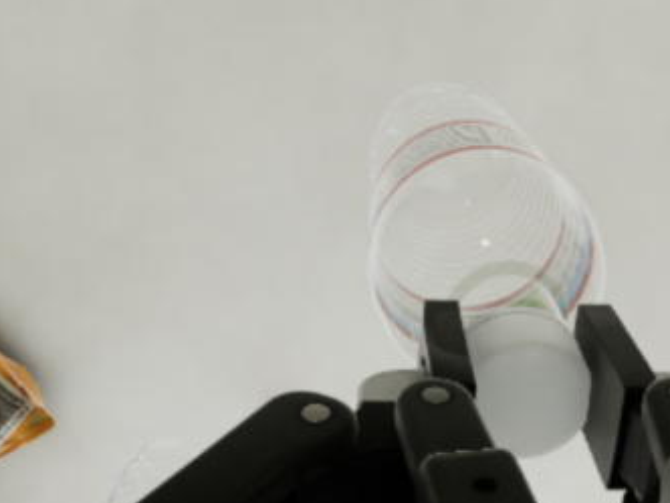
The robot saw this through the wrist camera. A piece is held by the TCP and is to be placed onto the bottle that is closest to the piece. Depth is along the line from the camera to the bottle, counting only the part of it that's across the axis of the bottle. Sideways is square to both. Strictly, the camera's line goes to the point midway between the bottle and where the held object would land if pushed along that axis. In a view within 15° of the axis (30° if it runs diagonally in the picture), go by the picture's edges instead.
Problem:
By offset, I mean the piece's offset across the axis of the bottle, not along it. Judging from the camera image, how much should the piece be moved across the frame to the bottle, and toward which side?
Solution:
1.9 mm toward the right
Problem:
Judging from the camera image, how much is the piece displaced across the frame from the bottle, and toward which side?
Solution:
1.9 mm toward the left
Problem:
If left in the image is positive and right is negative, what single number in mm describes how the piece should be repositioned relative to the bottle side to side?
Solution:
-1.9 mm
